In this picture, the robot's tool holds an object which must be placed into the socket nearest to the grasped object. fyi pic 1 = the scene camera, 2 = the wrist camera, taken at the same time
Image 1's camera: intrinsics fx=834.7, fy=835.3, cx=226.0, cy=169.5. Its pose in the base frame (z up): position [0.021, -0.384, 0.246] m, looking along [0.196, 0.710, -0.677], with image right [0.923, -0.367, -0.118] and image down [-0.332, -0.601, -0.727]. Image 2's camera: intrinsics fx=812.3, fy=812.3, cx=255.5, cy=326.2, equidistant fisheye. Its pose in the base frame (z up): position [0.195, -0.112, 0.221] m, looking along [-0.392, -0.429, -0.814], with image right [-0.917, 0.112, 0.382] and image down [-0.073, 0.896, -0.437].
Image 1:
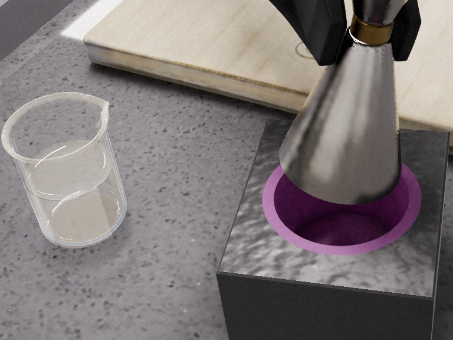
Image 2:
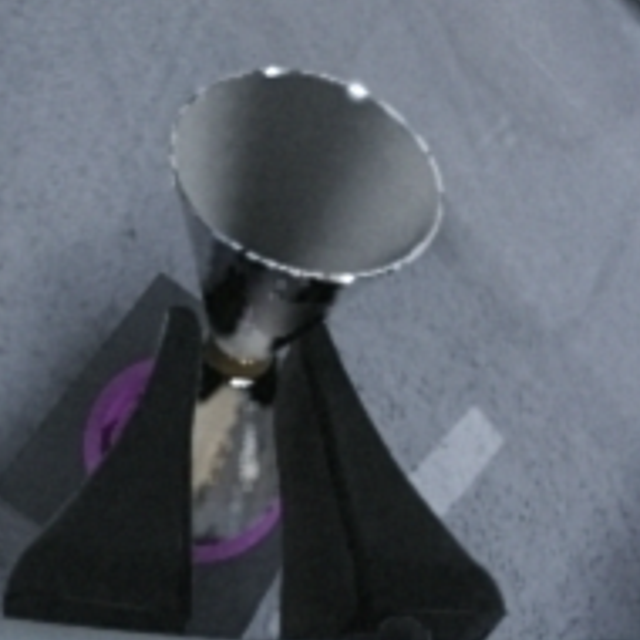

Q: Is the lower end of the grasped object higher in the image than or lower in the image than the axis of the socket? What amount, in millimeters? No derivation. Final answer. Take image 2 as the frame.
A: 5.4 mm lower
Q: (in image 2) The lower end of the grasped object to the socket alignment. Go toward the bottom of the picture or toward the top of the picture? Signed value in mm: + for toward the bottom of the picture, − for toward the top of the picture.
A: -5.4
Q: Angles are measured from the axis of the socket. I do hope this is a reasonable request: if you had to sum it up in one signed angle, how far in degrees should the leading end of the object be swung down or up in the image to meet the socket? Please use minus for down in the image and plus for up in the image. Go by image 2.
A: +3.5°
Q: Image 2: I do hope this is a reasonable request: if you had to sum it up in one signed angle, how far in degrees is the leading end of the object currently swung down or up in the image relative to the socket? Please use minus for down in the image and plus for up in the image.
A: -3.5°
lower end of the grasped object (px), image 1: [340, 160]
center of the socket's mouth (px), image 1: [340, 195]
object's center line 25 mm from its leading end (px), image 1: [352, 109]
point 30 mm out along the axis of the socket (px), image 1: [338, 136]
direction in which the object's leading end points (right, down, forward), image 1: [-0.08, 0.72, 0.69]
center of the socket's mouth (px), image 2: [191, 454]
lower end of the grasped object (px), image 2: [198, 458]
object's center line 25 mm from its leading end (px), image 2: [213, 418]
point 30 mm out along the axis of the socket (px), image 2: [229, 418]
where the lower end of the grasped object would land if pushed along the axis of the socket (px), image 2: [183, 472]
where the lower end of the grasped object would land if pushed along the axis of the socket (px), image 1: [341, 184]
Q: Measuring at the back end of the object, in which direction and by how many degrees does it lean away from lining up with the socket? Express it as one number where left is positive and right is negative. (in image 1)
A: -11.2°
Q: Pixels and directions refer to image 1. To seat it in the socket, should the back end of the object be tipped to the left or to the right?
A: left
